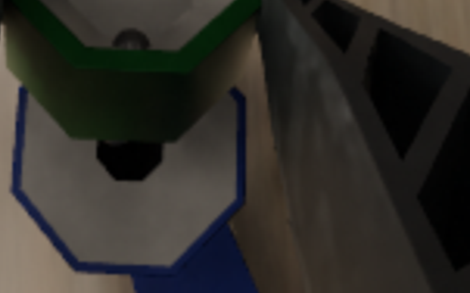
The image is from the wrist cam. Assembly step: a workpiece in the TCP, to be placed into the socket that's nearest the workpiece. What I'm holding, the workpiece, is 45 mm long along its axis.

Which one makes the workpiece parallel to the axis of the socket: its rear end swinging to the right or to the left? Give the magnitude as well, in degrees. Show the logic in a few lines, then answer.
Leading end at [115, 126]
30 mm back along its center line: [126, 20]
If it were straight, that would be at [110, 151]
The difference has a component of 14.5 px to the right
At about 7.98 px/mm, that's 14.5 / 7.98 = 1.8 mm
Its rear end leans asin(1.8 / 30) = 3° that way, so its leading end points to the left
=> left, 3°
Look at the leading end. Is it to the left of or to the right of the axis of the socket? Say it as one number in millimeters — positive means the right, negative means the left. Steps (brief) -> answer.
Leading end at [115, 126], socket at [130, 144]
Gap along the axis ≈ 5.8 mm
Pushed straight in, it lands at [116, 123]
Its miss has a component of 14.7 px to the left
Scale that way ≈ 6.43 px/mm
Offset = 14.7 / 6.43 = 2.3 mm
=> -2.3
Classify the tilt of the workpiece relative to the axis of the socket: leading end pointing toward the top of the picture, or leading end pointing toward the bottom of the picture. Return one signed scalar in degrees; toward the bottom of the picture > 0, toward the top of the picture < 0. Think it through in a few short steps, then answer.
Leading end at [115, 126]
30 mm back along its center line: [126, 20]
If it were straight, that would be at [110, 151]
The difference has a component of 129.1 px toward the top of the picture
At about 8.52 px/mm, that's 129.1 / 8.52 = 15.2 mm
Its rear end leans asin(15.2 / 30) = 30° that way, so its leading end points toward the bottom of the picture
=> 30
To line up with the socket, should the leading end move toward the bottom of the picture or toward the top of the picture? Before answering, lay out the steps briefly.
Leading end at [115, 126], socket at [130, 144]
Gap along the axis ≈ 5.8 mm
Pushed straight in, it lands at [116, 123]
Its miss has a component of 21.6 px toward the top of the picture
Scale that way ≈ 6.96 px/mm
Offset = 21.6 / 6.96 = 3.1 mm
=> down
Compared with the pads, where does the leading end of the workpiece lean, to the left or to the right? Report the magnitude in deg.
0°
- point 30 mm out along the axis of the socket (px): [129, 172]
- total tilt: 31°
